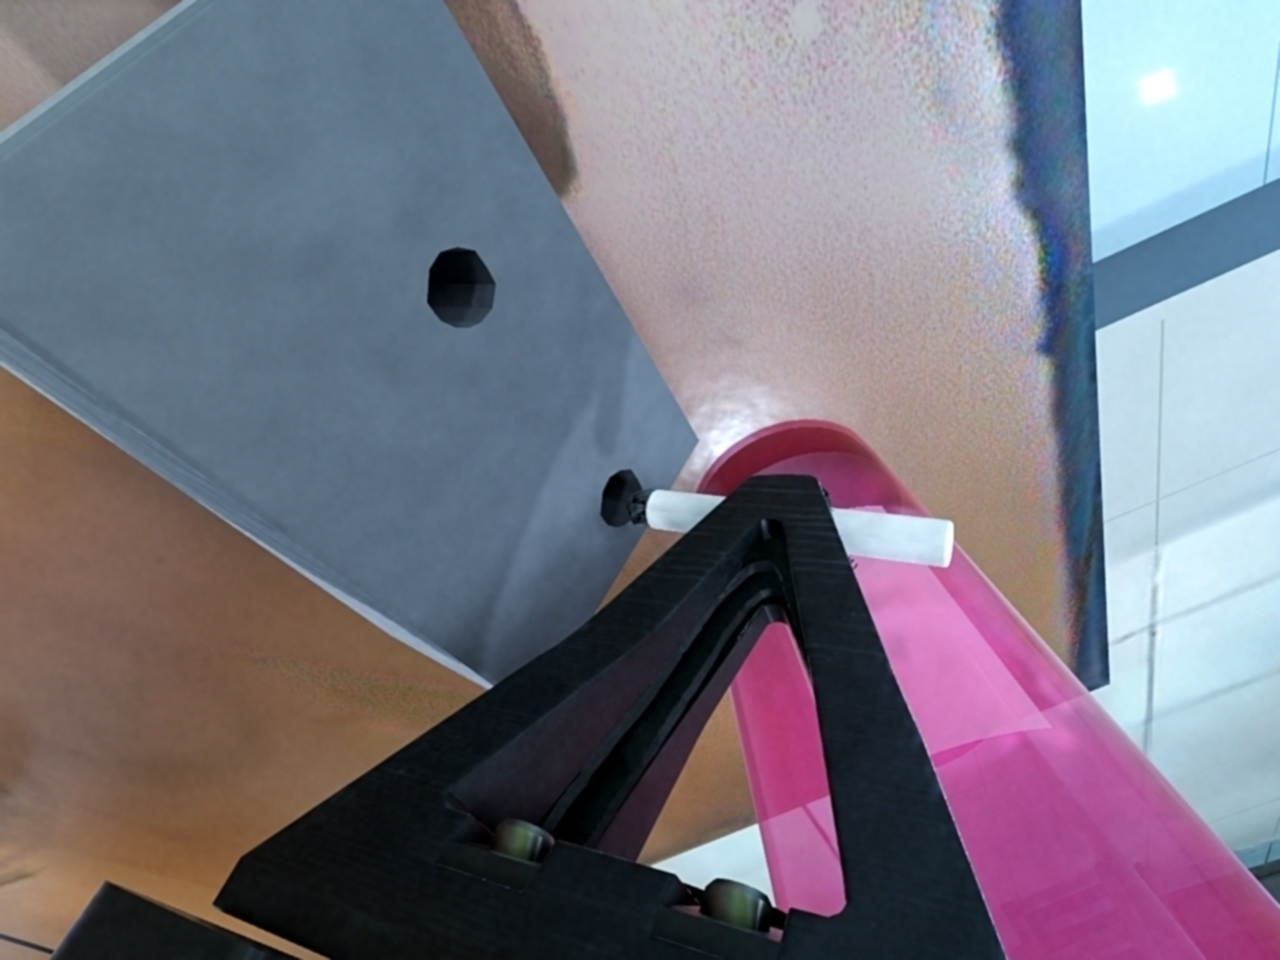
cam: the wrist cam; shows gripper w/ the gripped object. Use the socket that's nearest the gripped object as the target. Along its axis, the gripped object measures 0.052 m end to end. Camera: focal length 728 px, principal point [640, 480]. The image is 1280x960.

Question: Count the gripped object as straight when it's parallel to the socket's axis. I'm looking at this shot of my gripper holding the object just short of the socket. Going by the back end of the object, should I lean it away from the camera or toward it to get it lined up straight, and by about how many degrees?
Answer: Toward the camera, 10.4°
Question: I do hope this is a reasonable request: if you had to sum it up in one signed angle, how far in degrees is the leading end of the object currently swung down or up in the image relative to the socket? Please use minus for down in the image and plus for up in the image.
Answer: -6.6°
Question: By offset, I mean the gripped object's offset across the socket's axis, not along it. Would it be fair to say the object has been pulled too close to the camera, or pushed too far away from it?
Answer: pulled
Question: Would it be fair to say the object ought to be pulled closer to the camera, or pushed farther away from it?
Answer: pushed
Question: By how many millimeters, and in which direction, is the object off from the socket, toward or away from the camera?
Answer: 5.1 mm toward the camera
